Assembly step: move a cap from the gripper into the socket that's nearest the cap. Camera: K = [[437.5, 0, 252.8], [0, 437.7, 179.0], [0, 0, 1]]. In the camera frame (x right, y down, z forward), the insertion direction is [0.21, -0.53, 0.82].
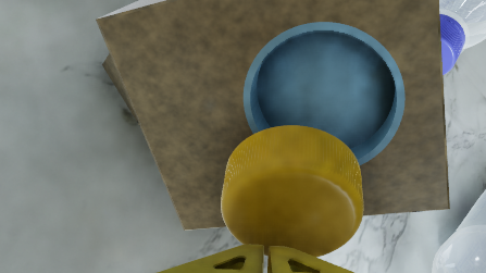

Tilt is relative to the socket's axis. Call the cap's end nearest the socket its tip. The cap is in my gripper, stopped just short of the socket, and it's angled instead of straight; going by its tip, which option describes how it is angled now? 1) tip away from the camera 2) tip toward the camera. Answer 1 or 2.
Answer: 2
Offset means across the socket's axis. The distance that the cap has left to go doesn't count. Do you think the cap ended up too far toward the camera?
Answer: No
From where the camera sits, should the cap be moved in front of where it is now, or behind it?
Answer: in front
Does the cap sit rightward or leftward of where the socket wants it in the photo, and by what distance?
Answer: Leftward, 2.1 mm
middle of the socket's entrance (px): (320, 104)
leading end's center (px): (292, 179)
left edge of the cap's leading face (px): (225, 170)
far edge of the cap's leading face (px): (280, 223)
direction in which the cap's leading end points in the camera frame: [0.09, -0.67, 0.74]
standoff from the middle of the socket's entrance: 1.01 cm
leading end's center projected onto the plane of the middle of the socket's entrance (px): (298, 158)
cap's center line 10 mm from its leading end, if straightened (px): (285, 205)
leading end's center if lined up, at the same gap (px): (316, 123)
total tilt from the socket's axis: 12°
